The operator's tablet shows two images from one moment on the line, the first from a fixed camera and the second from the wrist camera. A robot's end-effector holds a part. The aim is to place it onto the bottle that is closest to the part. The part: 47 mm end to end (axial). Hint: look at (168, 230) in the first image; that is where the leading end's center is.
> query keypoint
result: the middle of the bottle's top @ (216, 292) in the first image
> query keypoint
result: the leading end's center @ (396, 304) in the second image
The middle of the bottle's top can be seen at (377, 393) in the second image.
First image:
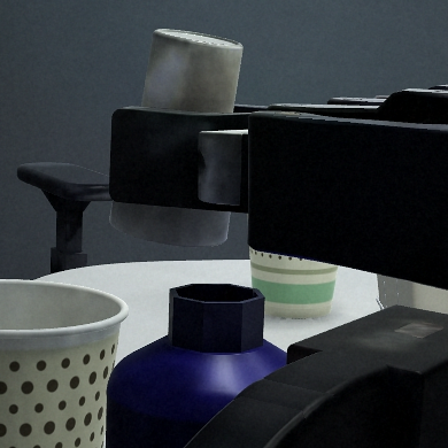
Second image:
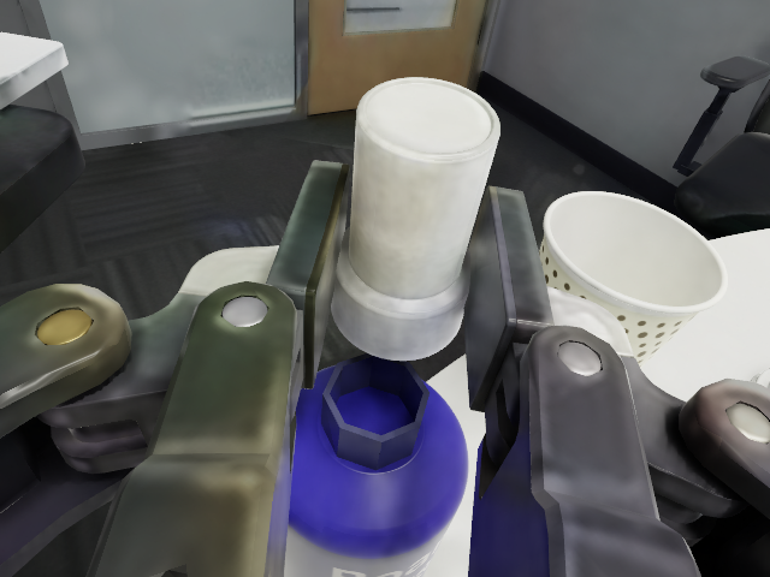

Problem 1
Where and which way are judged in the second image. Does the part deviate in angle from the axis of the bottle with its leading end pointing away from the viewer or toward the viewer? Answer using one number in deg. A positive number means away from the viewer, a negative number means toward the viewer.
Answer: +8

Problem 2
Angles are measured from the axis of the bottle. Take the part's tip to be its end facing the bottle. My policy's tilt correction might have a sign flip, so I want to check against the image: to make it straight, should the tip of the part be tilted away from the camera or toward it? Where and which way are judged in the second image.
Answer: The tip should be tilted toward the camera.

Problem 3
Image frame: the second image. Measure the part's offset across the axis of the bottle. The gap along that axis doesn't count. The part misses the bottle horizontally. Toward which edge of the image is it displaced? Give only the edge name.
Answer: right

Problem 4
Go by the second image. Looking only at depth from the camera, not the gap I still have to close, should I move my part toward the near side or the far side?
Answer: Toward the near side.
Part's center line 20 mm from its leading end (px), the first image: (180, 149)
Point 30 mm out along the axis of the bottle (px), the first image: (221, 167)
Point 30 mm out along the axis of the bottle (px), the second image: (395, 293)
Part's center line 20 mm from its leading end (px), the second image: (408, 241)
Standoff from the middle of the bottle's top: 13.5 mm
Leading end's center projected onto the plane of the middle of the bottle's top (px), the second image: (389, 344)
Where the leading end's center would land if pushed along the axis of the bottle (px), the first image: (166, 284)

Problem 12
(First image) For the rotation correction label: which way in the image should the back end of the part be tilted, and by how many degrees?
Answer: Left, 7°
